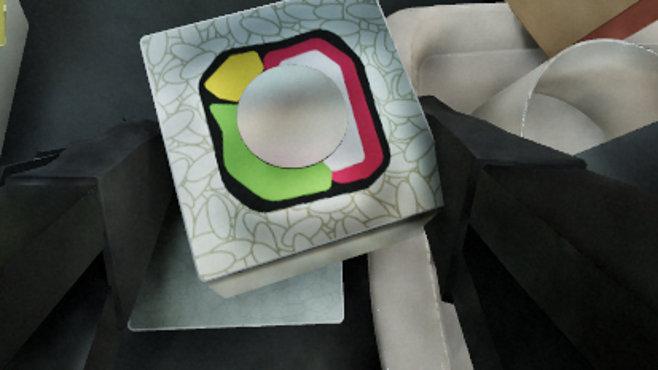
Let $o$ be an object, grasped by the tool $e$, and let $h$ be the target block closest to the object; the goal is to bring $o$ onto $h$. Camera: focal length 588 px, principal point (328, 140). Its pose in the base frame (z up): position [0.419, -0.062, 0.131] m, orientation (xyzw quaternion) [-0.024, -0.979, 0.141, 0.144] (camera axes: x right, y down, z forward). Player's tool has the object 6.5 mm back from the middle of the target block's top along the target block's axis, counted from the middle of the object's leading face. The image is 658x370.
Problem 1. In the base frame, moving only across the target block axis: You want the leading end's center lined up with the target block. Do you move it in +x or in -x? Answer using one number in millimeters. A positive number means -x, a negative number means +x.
-9
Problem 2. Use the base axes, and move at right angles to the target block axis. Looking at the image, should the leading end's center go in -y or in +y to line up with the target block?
+y
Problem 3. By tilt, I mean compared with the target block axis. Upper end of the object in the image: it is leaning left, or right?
left
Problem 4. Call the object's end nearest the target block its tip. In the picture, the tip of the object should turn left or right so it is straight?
left
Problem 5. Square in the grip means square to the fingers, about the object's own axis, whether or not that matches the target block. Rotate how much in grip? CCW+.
-16°
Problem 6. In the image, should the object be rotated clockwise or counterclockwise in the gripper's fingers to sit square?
clockwise
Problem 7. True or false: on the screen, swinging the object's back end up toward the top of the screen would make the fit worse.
True
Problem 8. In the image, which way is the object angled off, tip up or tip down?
Tip down
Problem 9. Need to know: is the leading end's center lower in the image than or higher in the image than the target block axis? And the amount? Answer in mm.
Higher, 10 mm
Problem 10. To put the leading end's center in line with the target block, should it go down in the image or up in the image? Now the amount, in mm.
Down, 10 mm
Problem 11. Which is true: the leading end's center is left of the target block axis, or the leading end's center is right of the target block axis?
Right
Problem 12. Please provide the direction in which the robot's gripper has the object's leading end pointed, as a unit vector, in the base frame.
[-0.23, 0.07, -0.97]
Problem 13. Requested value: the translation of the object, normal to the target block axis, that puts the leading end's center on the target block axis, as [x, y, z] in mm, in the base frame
[8.9, 8.7, 0.0]
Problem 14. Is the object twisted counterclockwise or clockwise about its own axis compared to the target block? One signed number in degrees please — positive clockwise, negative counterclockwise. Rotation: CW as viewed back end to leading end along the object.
-15
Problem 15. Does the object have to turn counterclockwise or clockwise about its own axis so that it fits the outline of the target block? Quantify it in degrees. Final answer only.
Clockwise, 15°
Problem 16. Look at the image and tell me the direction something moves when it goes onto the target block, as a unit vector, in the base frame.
[0.00, 0.00, -1.00]
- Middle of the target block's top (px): (242, 221)
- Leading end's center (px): (294, 164)
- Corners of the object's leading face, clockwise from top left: (170, 99), (356, 49), (426, 233), (221, 300)
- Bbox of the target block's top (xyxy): [125, 118, 346, 332]
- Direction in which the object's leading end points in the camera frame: [-0.04, 0.34, 0.94]
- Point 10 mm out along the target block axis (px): (251, 211)
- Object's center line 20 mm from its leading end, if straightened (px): (324, 131)
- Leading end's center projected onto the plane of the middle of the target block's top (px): (287, 173)
